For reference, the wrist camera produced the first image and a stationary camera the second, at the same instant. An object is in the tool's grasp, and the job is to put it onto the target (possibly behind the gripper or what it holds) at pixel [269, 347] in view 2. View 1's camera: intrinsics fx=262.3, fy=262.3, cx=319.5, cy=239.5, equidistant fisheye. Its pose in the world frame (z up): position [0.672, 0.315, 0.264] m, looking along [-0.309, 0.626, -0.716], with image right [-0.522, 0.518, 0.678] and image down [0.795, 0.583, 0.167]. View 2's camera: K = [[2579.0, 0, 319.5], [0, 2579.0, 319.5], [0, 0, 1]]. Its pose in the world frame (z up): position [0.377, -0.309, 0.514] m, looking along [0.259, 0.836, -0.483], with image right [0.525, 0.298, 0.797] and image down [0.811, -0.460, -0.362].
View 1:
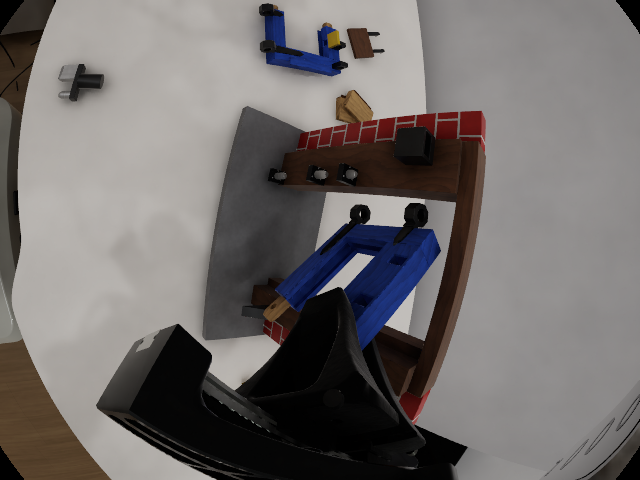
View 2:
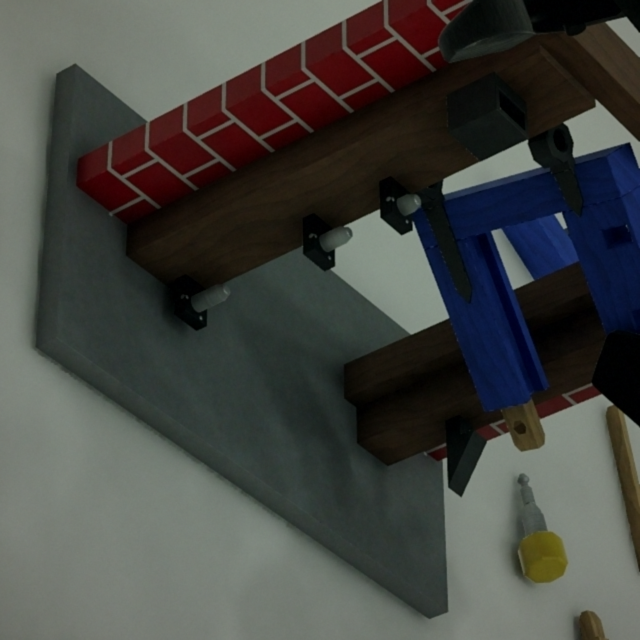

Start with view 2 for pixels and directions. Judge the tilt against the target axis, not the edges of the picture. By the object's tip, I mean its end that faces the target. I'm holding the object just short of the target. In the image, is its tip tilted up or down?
Up
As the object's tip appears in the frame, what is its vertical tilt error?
Tip tilted up
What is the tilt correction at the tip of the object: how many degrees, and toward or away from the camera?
11.3° toward the camera
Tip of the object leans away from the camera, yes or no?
Yes
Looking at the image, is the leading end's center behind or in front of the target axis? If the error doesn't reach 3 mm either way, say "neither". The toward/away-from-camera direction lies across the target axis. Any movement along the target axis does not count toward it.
behind
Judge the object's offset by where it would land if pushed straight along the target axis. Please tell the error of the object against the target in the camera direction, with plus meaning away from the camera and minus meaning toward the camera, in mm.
+4.0 mm
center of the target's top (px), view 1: (274, 233)
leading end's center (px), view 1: (317, 262)
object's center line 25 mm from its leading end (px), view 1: (336, 268)
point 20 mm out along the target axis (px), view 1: (286, 236)
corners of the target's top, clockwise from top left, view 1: (246, 105), (336, 146), (299, 330), (204, 341)
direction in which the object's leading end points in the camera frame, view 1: [-0.50, -0.09, 0.86]
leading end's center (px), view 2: (458, 304)
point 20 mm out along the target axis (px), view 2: (314, 327)
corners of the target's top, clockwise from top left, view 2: (74, 61), (439, 356), (449, 613), (55, 337)
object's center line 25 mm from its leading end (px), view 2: (516, 290)
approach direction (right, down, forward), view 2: [-0.80, 0.36, 0.48]
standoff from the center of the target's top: 73.1 mm
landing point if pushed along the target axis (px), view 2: (289, 379)
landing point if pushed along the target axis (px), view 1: (265, 244)
